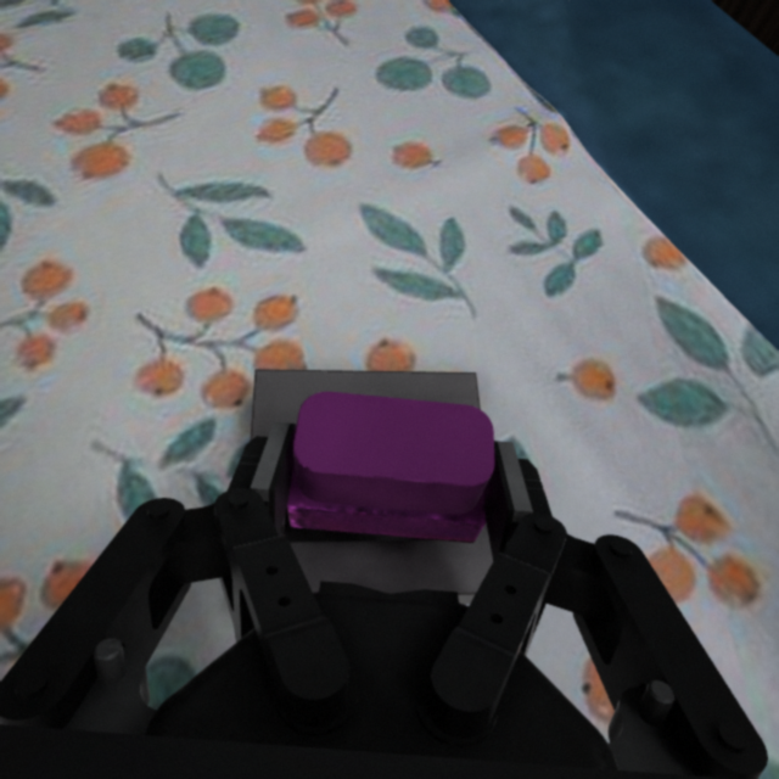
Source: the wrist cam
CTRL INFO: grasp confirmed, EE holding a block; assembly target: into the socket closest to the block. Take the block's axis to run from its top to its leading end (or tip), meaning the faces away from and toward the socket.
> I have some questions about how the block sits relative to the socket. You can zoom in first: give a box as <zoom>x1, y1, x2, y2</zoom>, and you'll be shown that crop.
<zoom>190, 320, 610, 740</zoom>
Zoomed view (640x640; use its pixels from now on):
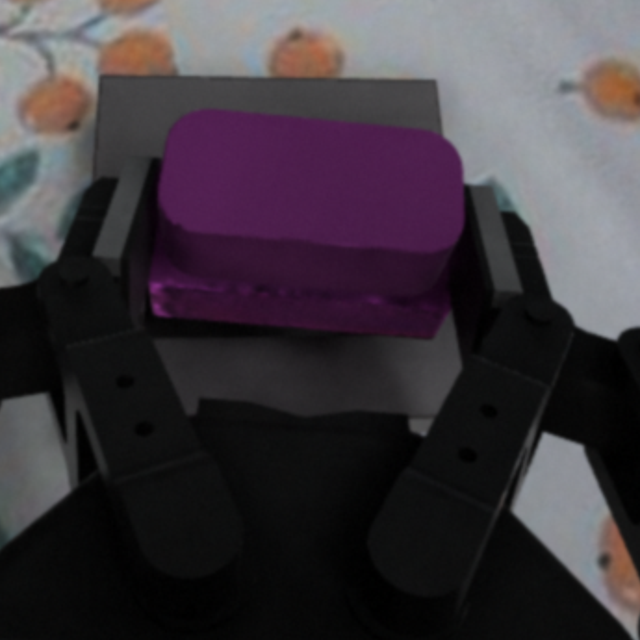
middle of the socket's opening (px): [278, 266]
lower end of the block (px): [298, 261]
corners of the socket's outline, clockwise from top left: [146, 201], [403, 201], [415, 334], [140, 338]
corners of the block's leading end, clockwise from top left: [172, 188], [433, 212], [434, 340], [151, 315]
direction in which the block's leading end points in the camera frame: [-0.08, 0.54, 0.84]
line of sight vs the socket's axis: 18°
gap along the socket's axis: 14 mm
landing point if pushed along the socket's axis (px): [293, 278]
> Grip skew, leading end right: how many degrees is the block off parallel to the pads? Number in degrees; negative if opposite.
-1
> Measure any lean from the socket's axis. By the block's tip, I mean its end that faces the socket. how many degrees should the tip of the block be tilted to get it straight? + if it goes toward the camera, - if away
-5°
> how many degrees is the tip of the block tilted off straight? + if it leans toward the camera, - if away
+5°
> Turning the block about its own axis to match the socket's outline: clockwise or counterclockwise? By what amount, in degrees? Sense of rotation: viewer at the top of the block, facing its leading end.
7° counterclockwise
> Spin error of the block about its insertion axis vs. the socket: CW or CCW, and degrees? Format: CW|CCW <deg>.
CW 7
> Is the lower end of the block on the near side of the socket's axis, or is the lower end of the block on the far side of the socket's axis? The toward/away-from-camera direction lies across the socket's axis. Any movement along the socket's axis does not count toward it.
near side
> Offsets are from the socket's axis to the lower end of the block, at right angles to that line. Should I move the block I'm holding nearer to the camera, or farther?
I should move it farther.
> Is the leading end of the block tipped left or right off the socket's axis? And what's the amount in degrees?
3° right
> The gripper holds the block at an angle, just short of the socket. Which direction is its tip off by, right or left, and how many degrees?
Right, 3 degrees
